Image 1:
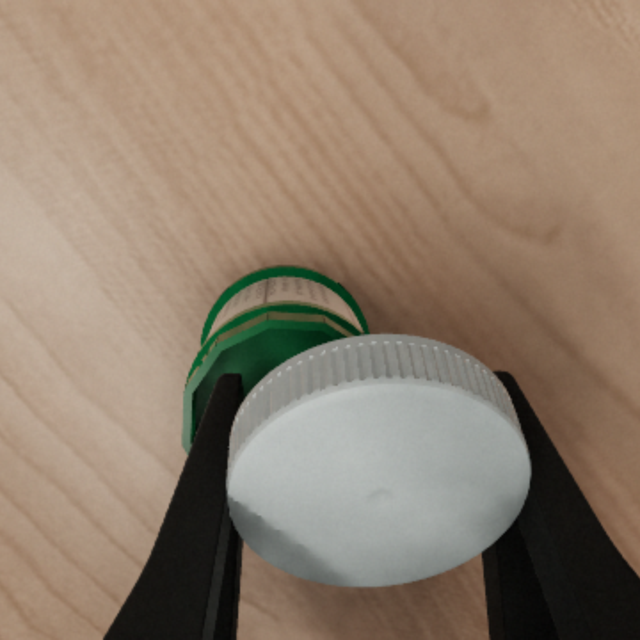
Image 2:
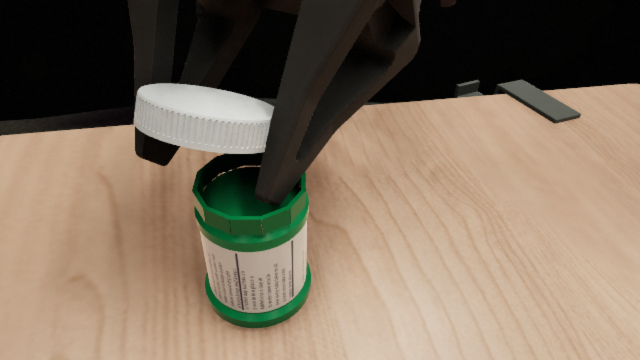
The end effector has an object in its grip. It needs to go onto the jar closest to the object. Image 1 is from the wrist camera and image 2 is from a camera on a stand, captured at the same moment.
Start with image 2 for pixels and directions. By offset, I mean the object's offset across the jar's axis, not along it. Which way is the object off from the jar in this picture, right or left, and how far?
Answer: Left, 10.8 mm

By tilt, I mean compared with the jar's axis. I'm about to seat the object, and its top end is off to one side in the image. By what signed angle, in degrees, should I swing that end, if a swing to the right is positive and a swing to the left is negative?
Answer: -15°

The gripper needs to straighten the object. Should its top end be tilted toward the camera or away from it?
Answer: toward

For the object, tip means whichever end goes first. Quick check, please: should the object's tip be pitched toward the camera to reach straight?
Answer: No

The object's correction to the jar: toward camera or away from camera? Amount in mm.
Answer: Toward camera, 5.7 mm.

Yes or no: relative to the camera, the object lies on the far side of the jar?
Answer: Yes
